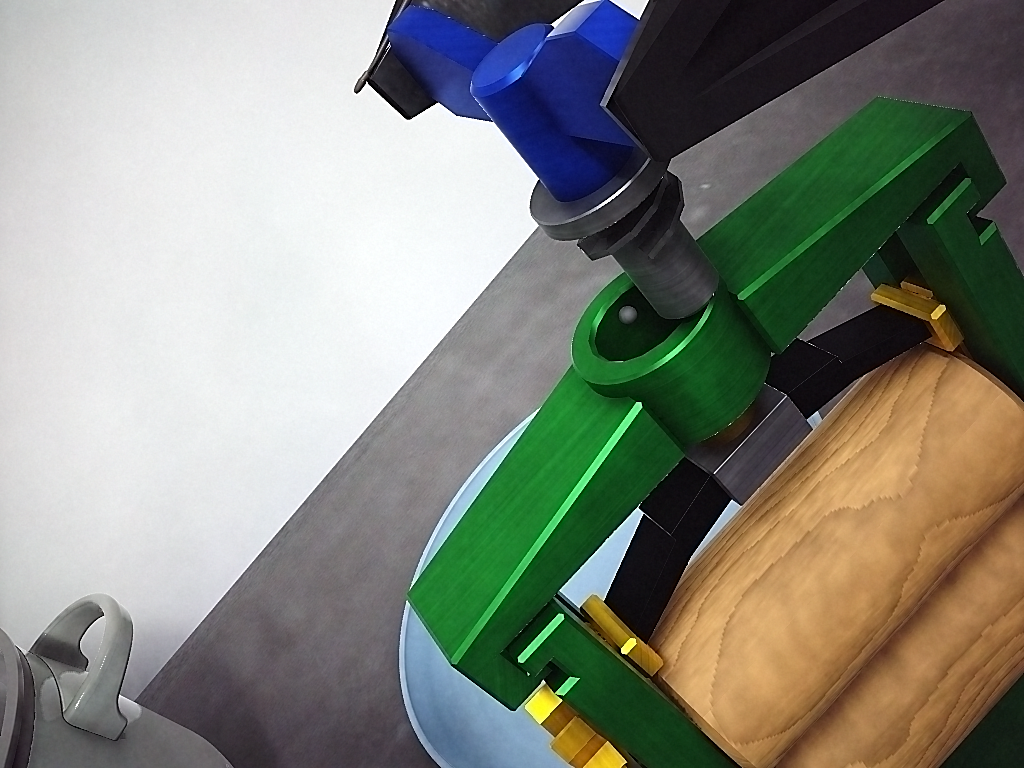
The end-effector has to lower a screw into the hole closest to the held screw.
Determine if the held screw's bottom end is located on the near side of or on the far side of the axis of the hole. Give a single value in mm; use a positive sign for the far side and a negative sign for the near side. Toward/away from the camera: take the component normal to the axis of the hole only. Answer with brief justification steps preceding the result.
Bottom at (691, 297), hole at (640, 314)
Gap along the axis ≈ 0.7 mm
Pushed straight in, it lands at (693, 300)
Its miss has a component of 22.4 px to the near side
Scale that way ≈ 3.28 px/mm
Offset = 22.4 / 3.28 = 6.8 mm
Answer: -6.8

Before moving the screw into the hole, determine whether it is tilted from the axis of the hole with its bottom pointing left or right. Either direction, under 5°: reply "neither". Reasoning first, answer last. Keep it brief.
Bottom at (691, 297)
50 mm back along its center line: (517, 67)
If it were straight, that would be at (513, 72)
The difference has a component of 5.8 px right
At about 7.08 px/mm, that's 5.8 / 7.08 = 0.8 mm
Its back end leans asin(0.8 / 50) = 1° that way, so its bottom points left
Answer: neither

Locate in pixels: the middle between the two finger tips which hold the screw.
(488, 125)

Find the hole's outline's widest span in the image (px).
116

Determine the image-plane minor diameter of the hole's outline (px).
63

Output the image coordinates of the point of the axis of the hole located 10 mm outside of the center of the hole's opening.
(608, 276)

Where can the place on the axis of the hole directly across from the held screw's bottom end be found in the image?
(638, 312)

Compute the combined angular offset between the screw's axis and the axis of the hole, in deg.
1
